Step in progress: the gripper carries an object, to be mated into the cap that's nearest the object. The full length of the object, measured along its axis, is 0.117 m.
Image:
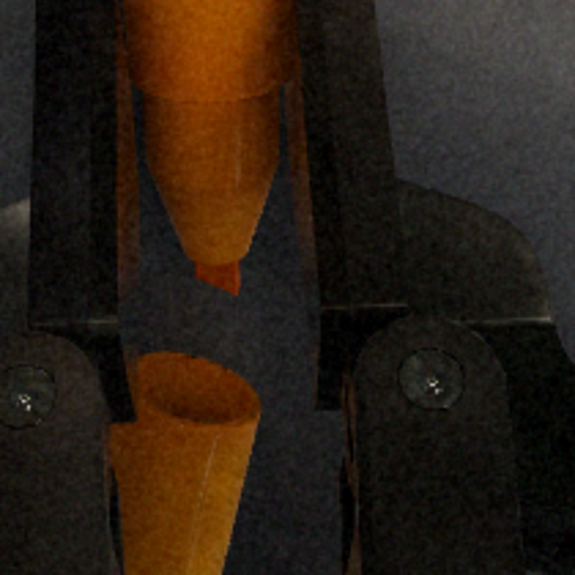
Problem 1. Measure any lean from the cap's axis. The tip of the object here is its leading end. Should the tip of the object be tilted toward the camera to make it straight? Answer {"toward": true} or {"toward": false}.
{"toward": true}
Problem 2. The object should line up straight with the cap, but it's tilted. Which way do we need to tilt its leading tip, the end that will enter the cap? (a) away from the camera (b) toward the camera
b
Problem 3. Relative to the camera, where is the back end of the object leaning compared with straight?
Toward the camera
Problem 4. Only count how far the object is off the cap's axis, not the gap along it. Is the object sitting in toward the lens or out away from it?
out
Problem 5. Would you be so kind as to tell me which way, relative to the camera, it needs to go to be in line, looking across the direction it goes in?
Toward the camera
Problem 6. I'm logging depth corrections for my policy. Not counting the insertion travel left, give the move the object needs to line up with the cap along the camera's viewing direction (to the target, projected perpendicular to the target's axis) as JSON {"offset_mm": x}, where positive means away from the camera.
{"offset_mm": -1.8}
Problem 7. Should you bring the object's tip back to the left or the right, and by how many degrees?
The left, 15°
